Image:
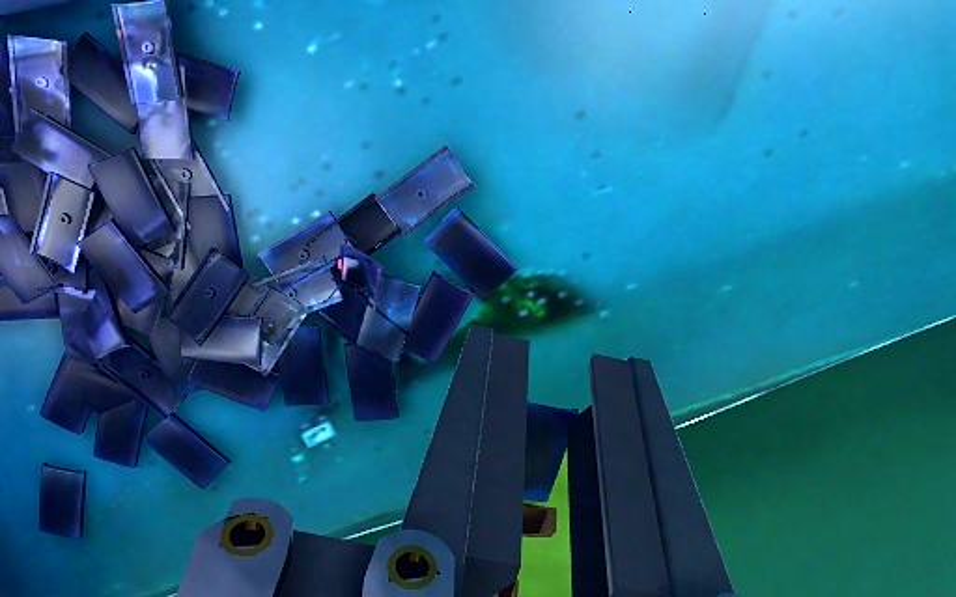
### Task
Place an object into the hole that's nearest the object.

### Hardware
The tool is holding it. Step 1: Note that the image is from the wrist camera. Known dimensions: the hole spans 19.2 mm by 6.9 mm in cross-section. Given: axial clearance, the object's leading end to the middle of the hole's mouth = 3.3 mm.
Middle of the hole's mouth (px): (506, 516)
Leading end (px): (515, 495)
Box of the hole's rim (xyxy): [465, 498, 547, 533]
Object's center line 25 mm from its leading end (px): (540, 414)
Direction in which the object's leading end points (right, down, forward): [-0.19, 0.84, 0.51]
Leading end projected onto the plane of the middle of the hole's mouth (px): (513, 502)
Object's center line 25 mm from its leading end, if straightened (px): (533, 432)
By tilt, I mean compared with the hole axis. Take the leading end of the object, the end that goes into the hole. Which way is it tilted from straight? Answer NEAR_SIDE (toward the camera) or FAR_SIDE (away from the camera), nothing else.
NEAR_SIDE
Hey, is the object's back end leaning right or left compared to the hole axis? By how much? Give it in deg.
Right, 1 degree
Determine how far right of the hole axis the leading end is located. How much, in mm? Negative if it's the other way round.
0.5
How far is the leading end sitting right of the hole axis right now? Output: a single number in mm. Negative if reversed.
0.5
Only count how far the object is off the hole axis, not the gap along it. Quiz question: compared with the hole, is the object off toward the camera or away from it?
Away from it
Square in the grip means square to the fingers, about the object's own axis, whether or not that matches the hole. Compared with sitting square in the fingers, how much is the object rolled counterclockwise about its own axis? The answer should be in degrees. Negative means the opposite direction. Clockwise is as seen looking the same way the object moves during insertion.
0
